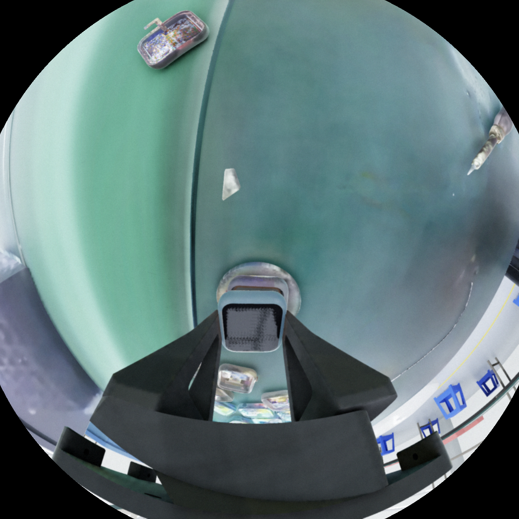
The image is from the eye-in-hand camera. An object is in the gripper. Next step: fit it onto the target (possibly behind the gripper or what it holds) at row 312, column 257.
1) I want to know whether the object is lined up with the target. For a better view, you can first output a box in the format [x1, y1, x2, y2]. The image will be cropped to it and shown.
[190, 240, 300, 350]
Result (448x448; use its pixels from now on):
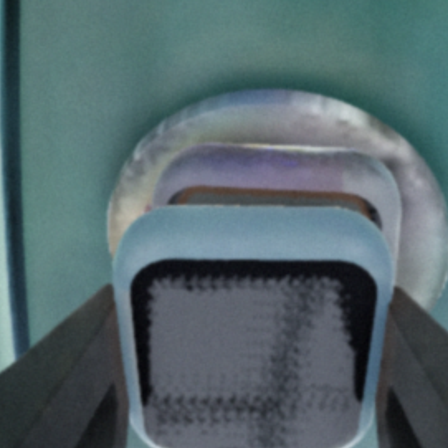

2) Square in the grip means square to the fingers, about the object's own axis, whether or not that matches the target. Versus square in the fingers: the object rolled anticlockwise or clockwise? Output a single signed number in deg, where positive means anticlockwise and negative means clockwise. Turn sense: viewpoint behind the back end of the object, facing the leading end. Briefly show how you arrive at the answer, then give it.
Across its leading end, its midline runs from (126, 322) to (376, 324)
Square in the fingers, that would run from (126, 324) to (377, 322)
So it's rolled about 1° clockwise
Answer: -1

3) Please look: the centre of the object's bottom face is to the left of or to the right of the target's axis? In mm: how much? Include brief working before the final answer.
Leading end at (251, 325), target at (272, 296)
Gap along the axis ≈ 7.0 mm
Pushed straight on, it lands at (257, 294)
Its miss has a component of 15.0 px to the left
Scale that way ≈ 6.59 px/mm
Offset = 15.0 / 6.59 = 2.3 mm
Answer: 2.3 mm left

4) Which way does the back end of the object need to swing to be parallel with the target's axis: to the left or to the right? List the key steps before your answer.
Leading end at (251, 325)
10 mm back along its center line: (252, 374)
If it were straight, that would be at (242, 374)
The difference has a component of 10.0 px to the right
At about 7.4 px/mm, that's 10.0 / 7.4 = 1.4 mm
Its back end leans asin(1.4 / 10) = 8° that way, so its leading end points to the left
Answer: Left

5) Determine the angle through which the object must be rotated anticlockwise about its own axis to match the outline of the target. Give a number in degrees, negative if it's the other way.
3

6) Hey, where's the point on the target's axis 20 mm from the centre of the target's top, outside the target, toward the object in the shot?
(256, 391)

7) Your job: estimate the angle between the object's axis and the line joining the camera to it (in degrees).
42

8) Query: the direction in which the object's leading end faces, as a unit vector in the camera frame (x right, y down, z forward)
[-0.04, -0.42, 0.91]

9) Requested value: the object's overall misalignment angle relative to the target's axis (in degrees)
8
